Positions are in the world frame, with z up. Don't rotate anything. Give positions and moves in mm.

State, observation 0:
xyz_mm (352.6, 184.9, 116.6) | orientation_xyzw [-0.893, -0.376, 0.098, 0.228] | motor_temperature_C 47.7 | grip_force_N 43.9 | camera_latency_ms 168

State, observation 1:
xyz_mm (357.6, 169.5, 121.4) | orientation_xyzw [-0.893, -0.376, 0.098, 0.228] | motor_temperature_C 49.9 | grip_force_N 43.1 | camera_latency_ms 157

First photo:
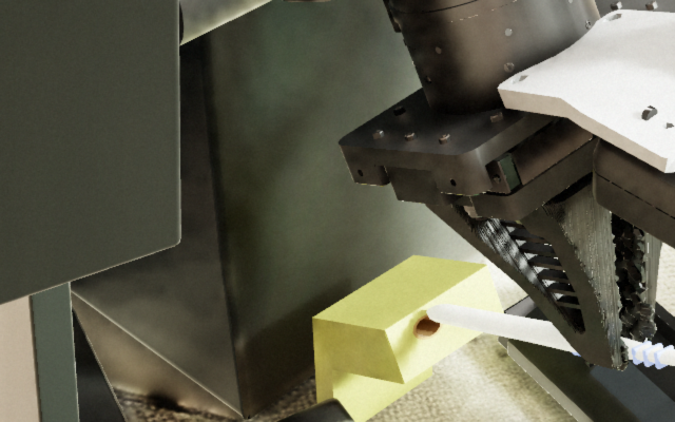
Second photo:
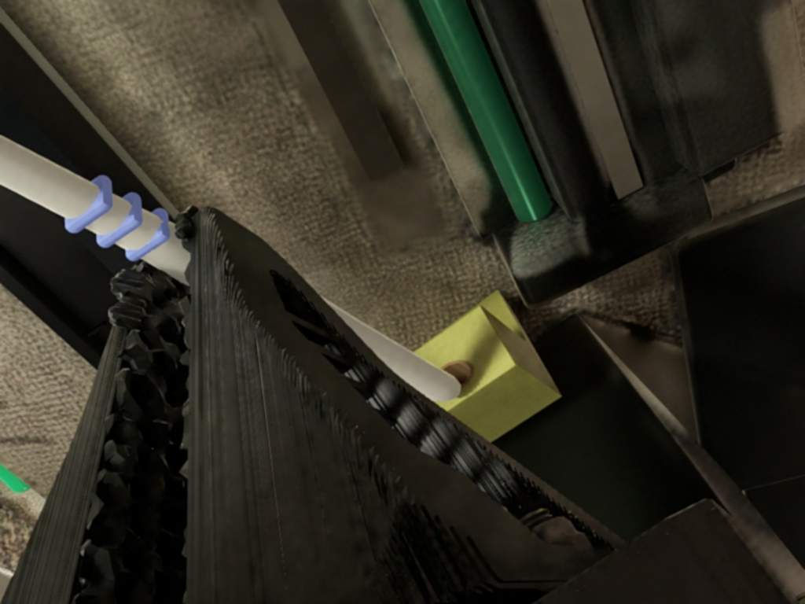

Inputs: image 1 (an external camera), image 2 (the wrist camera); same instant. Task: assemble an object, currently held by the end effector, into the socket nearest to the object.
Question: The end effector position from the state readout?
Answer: (357.6, 169.5, 121.4)
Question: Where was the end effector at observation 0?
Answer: (352.6, 184.9, 116.6)
